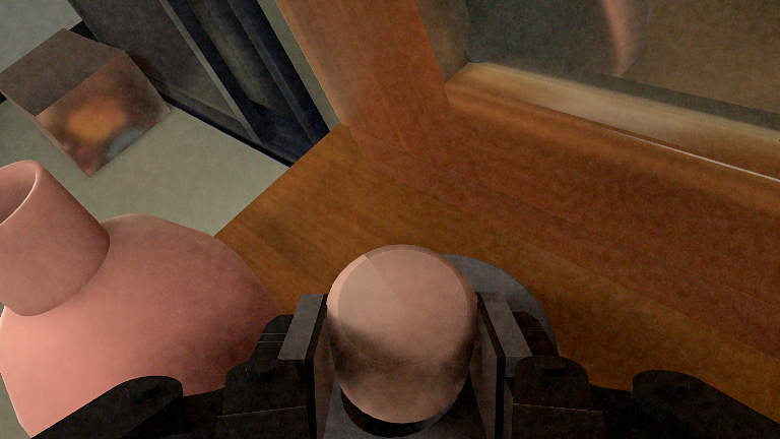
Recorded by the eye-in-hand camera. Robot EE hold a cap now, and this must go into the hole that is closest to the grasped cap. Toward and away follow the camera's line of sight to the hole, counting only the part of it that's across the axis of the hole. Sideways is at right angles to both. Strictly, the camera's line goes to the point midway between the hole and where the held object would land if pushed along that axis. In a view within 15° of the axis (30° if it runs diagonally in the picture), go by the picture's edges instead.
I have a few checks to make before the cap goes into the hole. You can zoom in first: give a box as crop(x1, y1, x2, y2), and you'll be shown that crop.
crop(320, 179, 580, 439)
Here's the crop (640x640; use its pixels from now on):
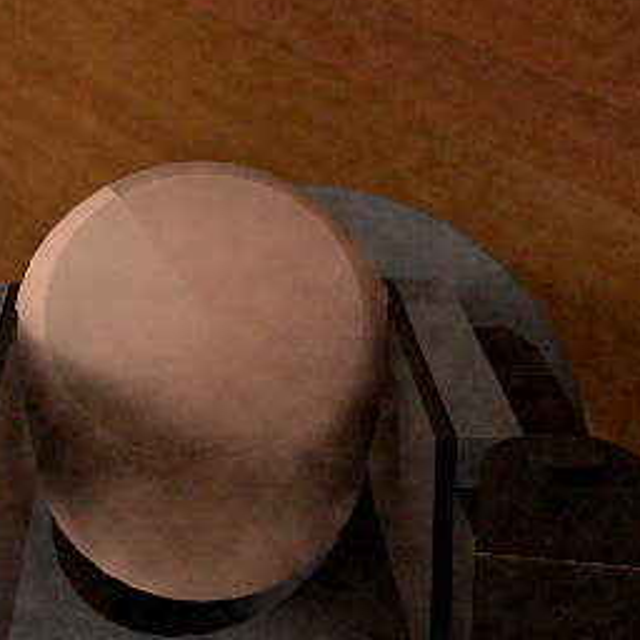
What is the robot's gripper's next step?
Swing the cap's top 13 degrees to the left and 19 degrees away from the viewer, pivoting on its bottom. Shift the cap 2.5 mm to the left and 1.6 mm away from the viewer. Then slide it straight in.
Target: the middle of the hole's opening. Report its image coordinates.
(201, 479)
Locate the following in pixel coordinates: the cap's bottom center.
(200, 435)
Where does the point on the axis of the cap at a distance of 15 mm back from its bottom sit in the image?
(202, 371)
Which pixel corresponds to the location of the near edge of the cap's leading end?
(284, 581)
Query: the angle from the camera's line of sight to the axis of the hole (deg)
37 degrees
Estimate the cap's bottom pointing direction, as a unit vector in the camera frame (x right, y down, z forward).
[0.01, 0.57, 0.82]
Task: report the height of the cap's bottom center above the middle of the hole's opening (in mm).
8.3 mm
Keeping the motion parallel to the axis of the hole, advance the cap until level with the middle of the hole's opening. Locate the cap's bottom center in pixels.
(228, 476)
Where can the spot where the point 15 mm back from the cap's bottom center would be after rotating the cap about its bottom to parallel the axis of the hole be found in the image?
(146, 353)
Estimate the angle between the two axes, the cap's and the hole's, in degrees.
23 degrees
